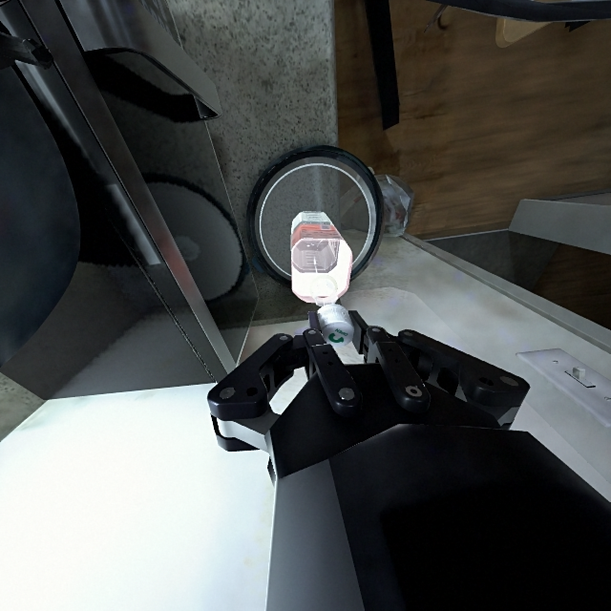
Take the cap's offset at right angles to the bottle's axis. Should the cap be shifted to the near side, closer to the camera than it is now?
Yes
